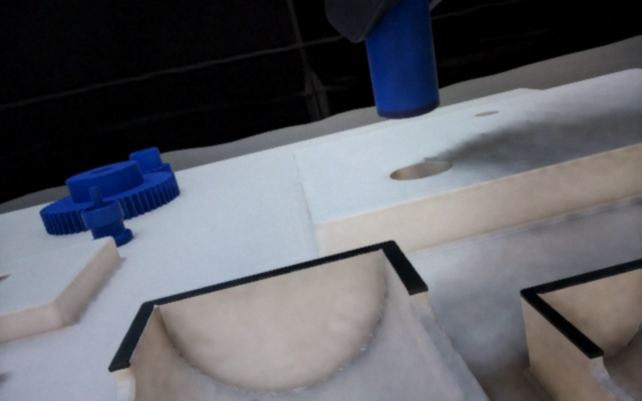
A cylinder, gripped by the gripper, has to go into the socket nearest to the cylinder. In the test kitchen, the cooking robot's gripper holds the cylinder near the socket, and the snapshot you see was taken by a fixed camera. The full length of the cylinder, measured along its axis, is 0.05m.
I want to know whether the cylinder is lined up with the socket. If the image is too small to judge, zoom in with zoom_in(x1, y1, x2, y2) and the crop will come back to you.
zoom_in(310, 0, 620, 310)
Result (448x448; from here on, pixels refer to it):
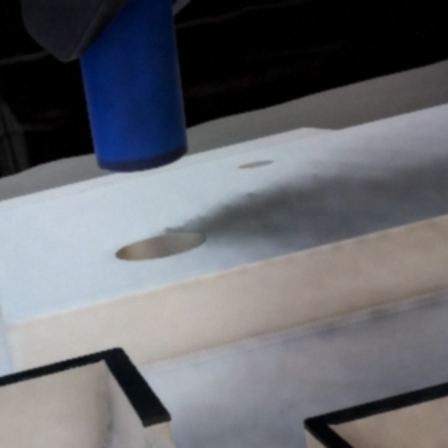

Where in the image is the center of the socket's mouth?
[159, 245]

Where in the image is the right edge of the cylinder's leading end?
[188, 150]

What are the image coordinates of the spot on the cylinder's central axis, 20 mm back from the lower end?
[126, 44]

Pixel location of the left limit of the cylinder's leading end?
[97, 166]

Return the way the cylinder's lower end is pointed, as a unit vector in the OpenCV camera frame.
[0.20, 0.90, 0.39]

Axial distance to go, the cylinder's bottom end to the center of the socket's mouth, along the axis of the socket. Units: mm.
17.0 mm

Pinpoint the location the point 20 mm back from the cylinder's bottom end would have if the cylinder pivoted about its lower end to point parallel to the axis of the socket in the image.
[121, 44]

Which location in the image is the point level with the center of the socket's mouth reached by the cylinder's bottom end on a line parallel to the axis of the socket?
[158, 249]

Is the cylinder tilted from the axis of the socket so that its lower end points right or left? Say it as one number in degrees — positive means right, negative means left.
-2

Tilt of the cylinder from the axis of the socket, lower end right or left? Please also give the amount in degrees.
Left, 2°

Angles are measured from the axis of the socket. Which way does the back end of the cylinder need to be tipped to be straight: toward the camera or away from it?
The back end needs to be tipped away from the camera.

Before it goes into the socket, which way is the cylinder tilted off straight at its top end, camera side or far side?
Camera side

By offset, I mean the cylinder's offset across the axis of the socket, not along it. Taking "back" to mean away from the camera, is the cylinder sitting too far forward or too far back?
too far forward

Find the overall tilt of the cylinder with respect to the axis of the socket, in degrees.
8°
